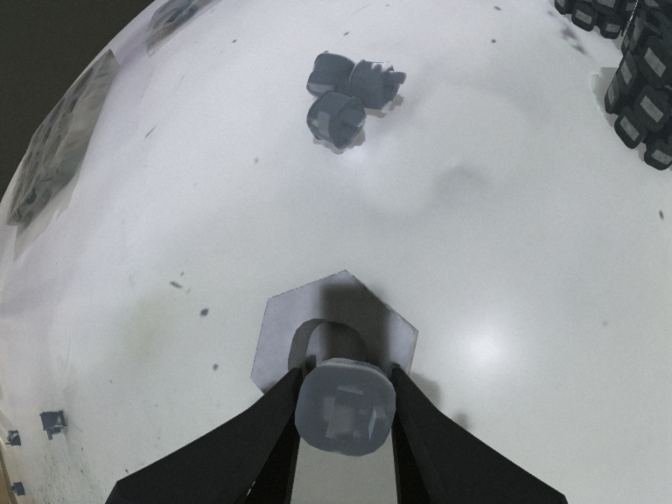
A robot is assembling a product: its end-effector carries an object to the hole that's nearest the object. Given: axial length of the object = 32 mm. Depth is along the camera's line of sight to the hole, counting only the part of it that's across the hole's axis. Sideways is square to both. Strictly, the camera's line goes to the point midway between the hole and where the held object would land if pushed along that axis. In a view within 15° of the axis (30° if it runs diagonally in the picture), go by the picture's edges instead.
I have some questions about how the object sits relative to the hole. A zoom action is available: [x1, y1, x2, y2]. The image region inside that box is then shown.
[210, 214, 500, 504]
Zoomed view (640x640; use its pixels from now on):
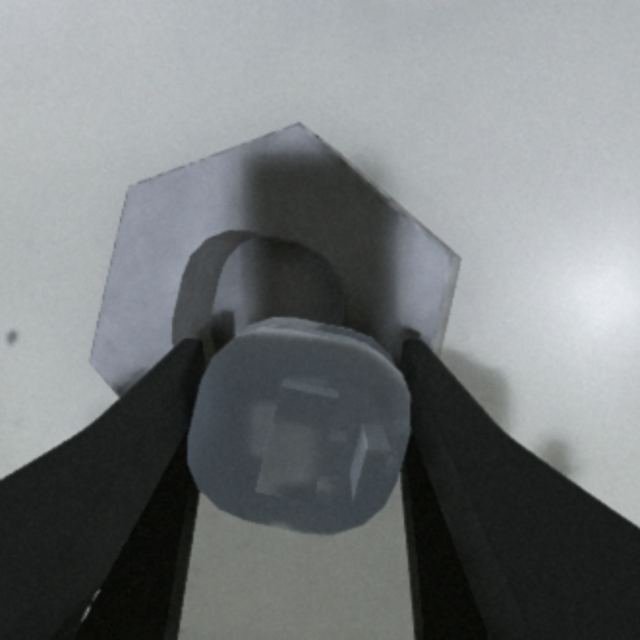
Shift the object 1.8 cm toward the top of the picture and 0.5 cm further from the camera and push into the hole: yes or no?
No. Tilt the object's tail end 6 degrees toward the top of the picture and 12 degrees further from the camera, pivoting on its leading end. Then make that move, and push it straight in.
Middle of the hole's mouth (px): [254, 319]
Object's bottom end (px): [303, 407]
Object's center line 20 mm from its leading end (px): [298, 436]
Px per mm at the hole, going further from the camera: 5.0
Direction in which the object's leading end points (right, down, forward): [0.07, 0.25, 0.96]
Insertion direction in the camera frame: [0.30, 0.26, 0.92]
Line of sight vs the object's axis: 13 degrees
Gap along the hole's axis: 0.8 cm
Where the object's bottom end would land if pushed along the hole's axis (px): [316, 399]
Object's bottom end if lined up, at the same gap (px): [238, 322]
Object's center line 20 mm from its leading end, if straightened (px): [266, 433]
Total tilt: 13 degrees
